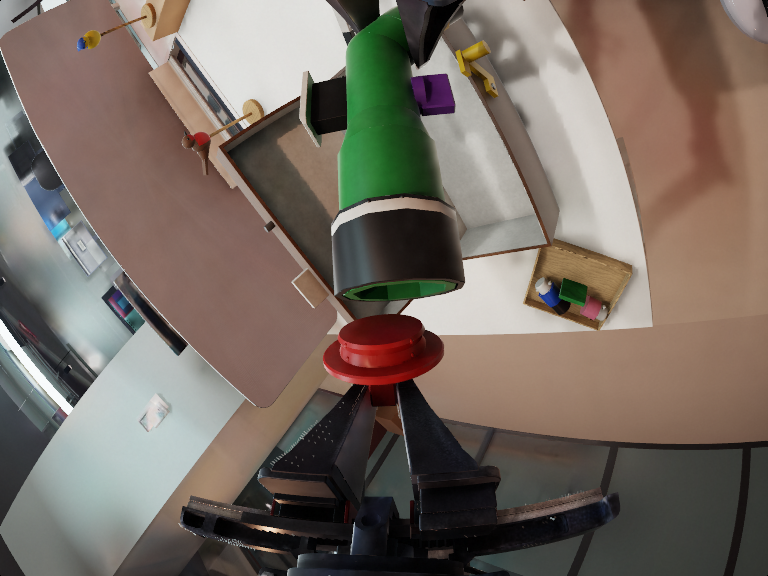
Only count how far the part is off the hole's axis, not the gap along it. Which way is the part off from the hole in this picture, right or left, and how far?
Left, 10.6 mm
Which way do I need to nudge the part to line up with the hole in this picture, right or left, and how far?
Right, 10.6 mm
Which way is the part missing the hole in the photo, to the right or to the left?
It's missing it to the left.
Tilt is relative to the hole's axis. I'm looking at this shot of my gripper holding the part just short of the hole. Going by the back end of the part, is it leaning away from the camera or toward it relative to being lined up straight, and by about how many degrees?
Away from the camera, 24°
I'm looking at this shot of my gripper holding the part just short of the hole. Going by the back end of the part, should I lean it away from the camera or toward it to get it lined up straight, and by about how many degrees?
Toward the camera, 24°
